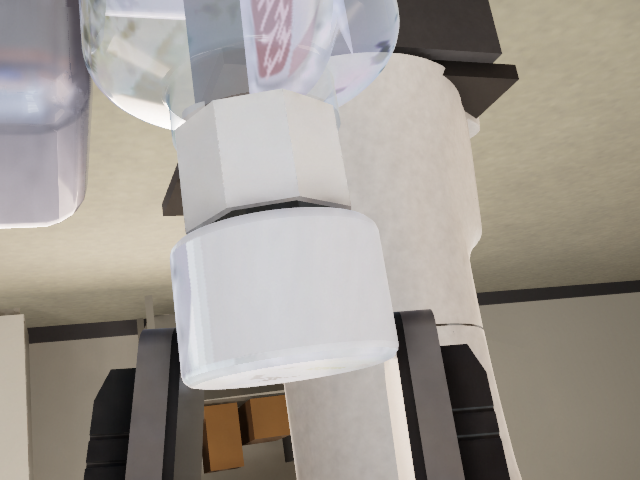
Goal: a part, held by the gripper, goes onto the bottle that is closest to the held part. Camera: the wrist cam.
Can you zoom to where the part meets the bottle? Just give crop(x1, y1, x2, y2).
crop(100, 80, 440, 420)
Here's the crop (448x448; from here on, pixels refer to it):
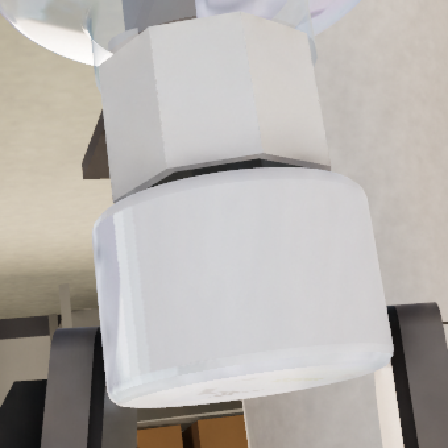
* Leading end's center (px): x=229, y=208
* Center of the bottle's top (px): x=228, y=199
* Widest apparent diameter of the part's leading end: 276 px
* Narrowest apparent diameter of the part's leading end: 74 px
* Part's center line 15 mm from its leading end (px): x=246, y=331
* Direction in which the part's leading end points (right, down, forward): [-0.15, -0.95, 0.26]
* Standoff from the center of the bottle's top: 1.3 mm
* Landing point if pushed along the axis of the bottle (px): x=228, y=198
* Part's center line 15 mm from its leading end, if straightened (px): x=246, y=330
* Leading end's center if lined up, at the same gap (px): x=229, y=209

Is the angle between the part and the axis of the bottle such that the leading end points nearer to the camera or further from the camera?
Nearer

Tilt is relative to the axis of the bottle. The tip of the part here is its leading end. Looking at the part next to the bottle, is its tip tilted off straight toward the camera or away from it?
Its tip is tilted off toward the camera.

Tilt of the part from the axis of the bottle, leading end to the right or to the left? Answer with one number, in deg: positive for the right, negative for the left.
0
